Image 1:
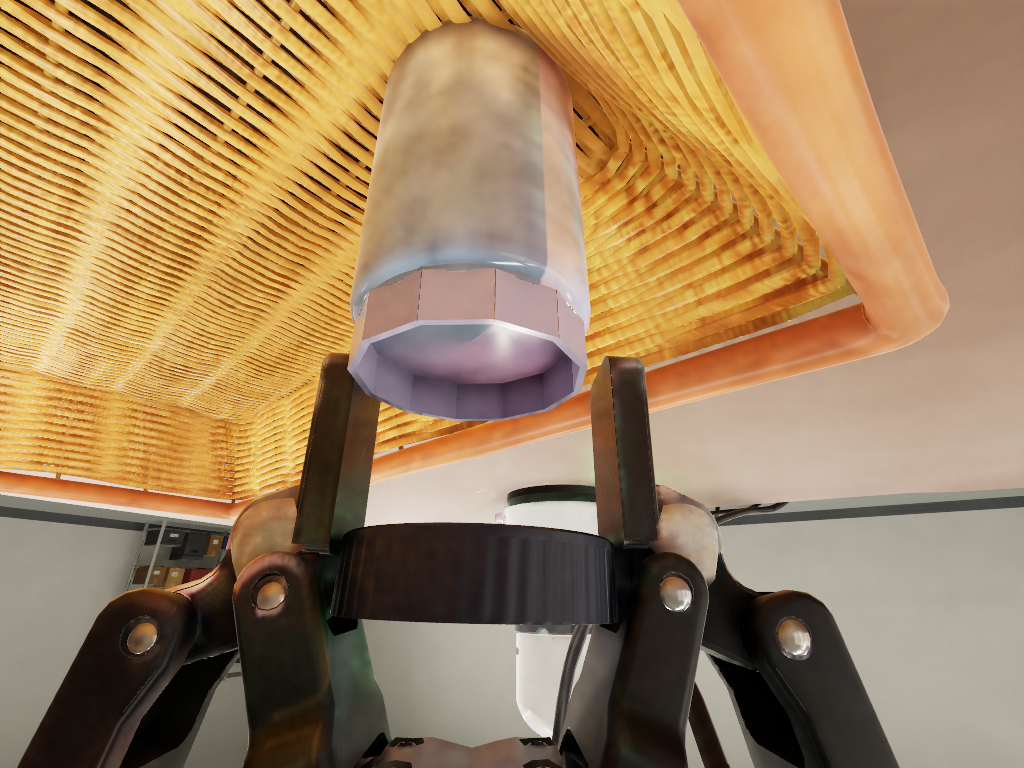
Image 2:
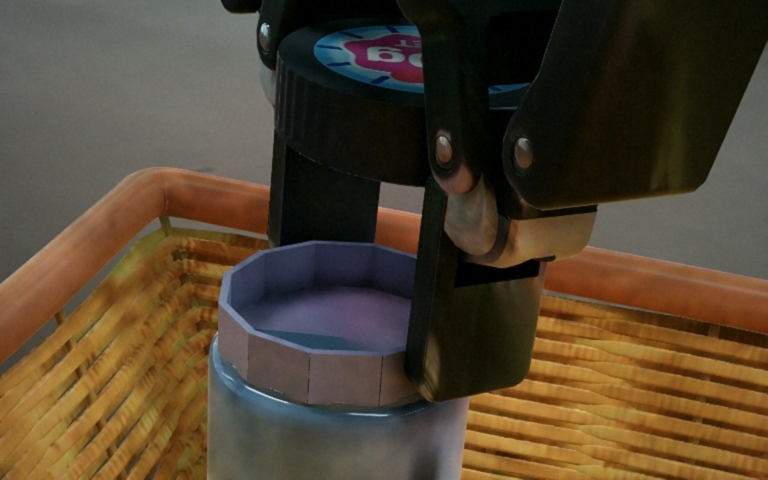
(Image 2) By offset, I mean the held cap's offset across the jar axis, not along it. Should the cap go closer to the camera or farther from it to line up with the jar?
Closer
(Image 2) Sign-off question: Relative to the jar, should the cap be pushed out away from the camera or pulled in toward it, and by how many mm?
In toward the camera, 9.5 mm
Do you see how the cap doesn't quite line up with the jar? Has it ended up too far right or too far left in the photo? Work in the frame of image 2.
It's ended up too far right.
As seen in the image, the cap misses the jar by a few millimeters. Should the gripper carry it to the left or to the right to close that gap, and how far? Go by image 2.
To the left, 11.1 mm
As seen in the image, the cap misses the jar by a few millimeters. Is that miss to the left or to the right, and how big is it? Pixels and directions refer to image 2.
To the right, 11.1 mm
